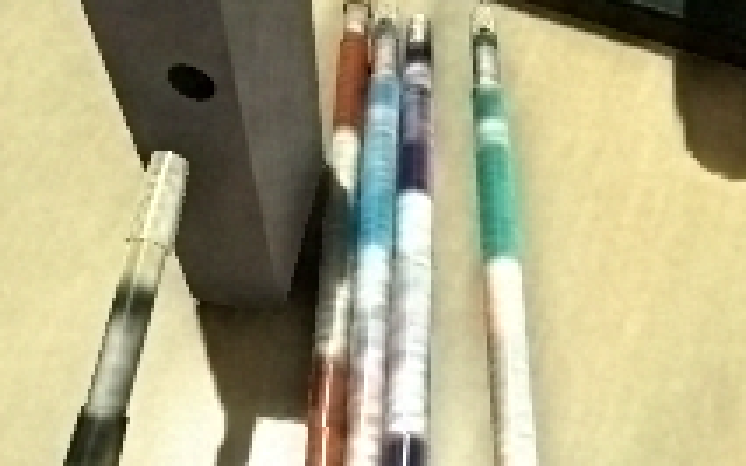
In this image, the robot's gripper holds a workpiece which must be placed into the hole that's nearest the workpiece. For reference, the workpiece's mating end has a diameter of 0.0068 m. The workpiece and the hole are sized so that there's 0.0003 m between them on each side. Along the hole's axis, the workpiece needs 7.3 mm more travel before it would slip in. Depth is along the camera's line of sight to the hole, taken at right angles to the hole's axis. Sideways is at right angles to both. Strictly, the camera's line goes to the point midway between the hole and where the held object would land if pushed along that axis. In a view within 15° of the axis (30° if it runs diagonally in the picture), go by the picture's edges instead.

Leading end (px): (171, 156)
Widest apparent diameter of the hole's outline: 53 px
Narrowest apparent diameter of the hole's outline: 30 px
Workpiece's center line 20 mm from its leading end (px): (140, 275)
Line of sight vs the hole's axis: 52 degrees
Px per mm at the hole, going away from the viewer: 4.2
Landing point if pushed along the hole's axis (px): (184, 120)
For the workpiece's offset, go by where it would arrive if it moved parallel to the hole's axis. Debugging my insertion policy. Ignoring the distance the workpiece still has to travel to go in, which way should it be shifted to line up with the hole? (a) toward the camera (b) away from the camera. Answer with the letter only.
a
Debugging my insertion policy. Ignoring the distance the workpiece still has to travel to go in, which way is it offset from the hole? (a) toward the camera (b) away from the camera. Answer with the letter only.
b
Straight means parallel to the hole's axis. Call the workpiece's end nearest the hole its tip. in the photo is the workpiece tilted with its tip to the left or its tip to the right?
left
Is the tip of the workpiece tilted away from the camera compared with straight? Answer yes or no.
no
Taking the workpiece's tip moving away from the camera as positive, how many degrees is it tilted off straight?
-12°
